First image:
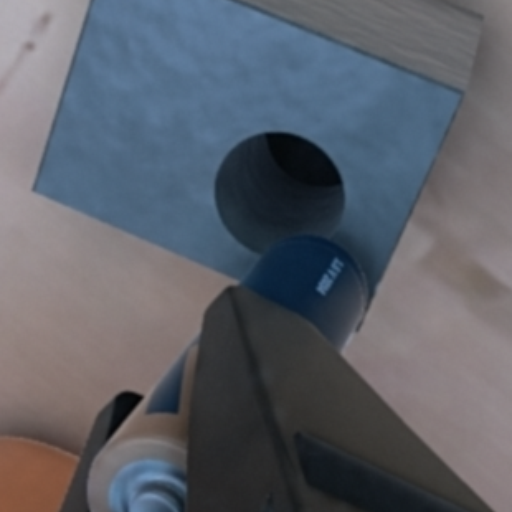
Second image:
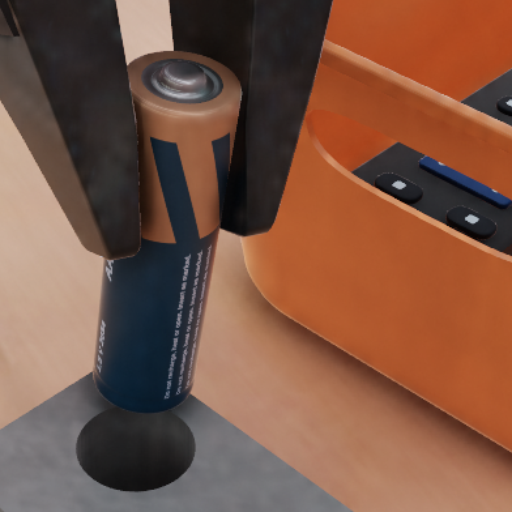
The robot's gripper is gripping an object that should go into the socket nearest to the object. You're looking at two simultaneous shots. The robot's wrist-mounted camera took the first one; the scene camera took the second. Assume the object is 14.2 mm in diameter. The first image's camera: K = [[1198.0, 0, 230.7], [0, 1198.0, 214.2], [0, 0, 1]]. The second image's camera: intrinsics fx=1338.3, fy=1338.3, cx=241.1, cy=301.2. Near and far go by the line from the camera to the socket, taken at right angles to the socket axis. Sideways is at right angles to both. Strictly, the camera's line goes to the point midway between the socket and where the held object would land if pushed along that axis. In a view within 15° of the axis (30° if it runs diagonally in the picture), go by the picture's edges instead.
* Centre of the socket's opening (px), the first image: (278,196)
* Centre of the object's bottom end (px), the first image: (311,287)
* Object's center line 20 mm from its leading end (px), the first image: (262,359)
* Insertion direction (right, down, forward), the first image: [0.23, -0.31, 0.92]
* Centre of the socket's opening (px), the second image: (135,446)
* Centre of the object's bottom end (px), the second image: (143,379)
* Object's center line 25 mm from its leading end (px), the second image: (161,240)
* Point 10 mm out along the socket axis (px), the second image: (135,393)
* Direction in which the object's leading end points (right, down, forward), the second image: [-0.14, 0.75, 0.65]
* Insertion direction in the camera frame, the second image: [-0.05, 0.76, 0.65]
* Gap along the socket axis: 1 mm
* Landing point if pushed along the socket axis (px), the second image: (143,385)
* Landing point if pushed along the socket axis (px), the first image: (313,283)

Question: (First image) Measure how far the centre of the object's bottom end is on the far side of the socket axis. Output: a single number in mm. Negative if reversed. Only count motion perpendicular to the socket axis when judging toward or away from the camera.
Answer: 8

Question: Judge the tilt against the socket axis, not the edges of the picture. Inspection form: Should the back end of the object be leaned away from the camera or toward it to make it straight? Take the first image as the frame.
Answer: The back end should be leaned 4° toward the camera.

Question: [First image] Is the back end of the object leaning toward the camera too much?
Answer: No

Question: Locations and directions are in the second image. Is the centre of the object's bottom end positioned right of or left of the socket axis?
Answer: Right

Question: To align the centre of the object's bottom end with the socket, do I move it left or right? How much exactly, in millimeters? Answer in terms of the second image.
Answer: 1 mm left
